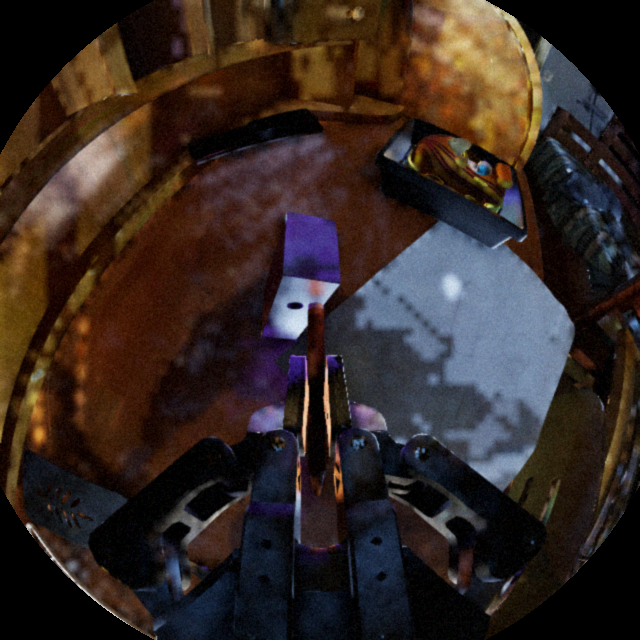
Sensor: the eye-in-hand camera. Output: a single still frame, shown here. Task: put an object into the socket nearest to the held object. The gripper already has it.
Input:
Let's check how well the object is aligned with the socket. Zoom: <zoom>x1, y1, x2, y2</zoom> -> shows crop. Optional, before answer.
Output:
<zoom>260, 270, 370, 380</zoom>
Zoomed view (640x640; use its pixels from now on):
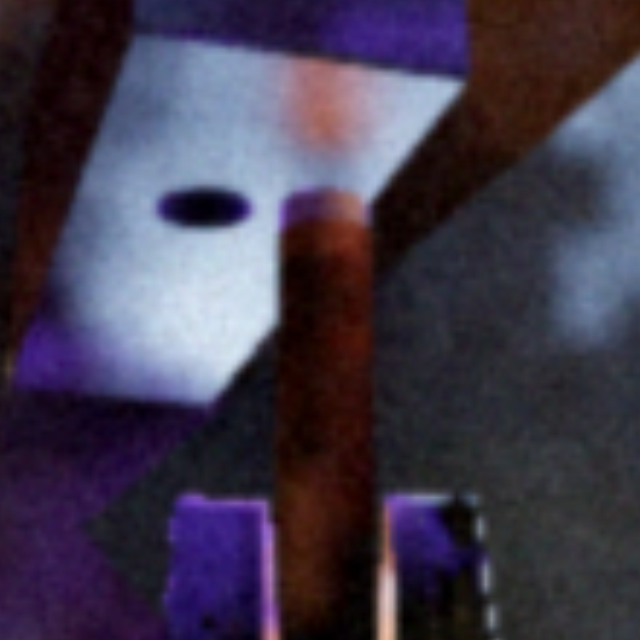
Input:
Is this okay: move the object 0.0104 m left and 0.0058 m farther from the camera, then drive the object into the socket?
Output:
Not yet. Tilt the object's rear end 4° closer to the camera, pivoting on its leading end. Then make that move, and guide it straight in.
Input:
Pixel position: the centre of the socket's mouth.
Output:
(204, 209)
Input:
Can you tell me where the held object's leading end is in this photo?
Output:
(323, 202)
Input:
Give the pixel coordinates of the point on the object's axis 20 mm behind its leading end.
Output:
(324, 432)
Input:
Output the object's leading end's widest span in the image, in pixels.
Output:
89
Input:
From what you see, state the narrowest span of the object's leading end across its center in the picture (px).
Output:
33
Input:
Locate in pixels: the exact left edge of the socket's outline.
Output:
(154, 209)
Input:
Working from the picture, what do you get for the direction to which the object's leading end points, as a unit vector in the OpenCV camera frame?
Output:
[-0.01, -0.95, 0.32]
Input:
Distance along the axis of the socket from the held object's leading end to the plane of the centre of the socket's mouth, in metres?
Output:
0.0022 m
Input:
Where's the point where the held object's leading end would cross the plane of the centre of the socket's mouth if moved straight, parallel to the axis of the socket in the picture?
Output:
(323, 180)
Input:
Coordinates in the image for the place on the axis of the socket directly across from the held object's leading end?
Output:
(204, 231)
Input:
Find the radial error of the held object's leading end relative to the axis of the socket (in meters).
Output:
0.0119
